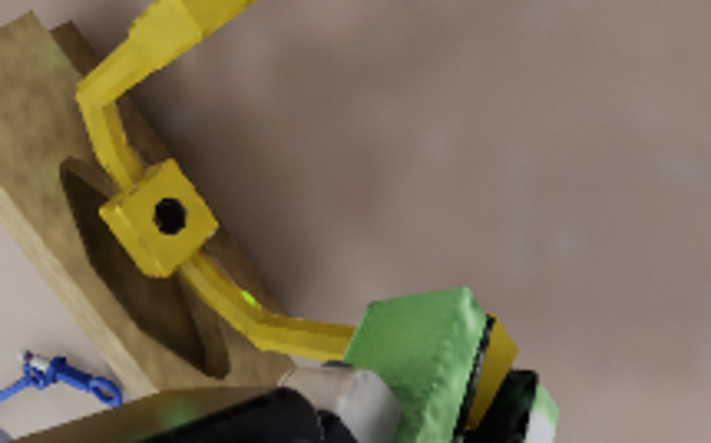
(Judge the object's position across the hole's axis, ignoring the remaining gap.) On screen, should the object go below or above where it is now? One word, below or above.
below
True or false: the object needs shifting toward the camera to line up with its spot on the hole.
True
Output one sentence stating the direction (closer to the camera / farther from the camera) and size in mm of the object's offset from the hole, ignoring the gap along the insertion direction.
The object is 2.8 mm farther from the camera.
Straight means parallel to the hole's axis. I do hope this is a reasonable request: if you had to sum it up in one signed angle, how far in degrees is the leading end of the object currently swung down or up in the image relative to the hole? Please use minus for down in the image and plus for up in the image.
+2°
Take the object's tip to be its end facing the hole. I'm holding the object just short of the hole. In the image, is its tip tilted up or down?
Up
